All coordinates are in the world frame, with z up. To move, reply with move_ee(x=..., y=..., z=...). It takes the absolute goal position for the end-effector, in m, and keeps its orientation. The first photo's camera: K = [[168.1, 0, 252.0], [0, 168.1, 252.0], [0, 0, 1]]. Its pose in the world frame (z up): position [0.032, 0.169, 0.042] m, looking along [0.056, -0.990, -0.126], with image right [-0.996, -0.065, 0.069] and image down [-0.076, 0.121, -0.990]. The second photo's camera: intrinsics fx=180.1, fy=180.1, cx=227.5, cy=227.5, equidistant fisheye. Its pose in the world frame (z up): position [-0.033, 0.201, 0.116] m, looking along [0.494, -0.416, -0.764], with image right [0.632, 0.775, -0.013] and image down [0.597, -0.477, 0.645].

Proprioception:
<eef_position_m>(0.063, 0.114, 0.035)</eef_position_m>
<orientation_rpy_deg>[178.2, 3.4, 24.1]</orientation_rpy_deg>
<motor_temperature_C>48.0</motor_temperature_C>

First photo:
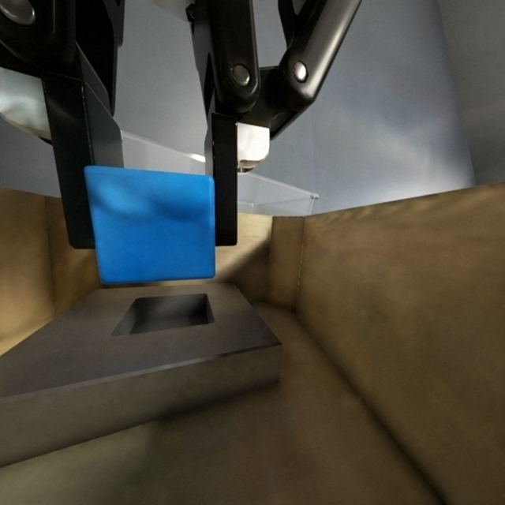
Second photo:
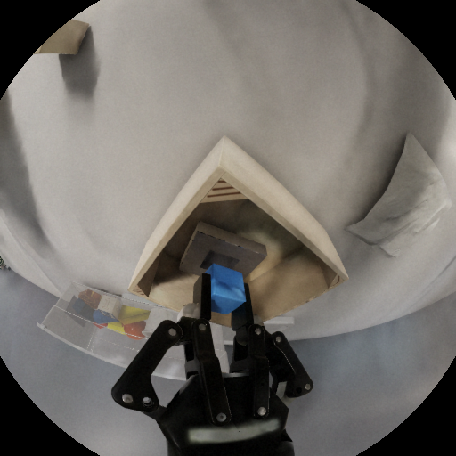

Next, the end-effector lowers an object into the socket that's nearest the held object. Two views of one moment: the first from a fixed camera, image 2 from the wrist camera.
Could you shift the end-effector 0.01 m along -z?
move_ee(x=0.063, y=0.114, z=0.025)
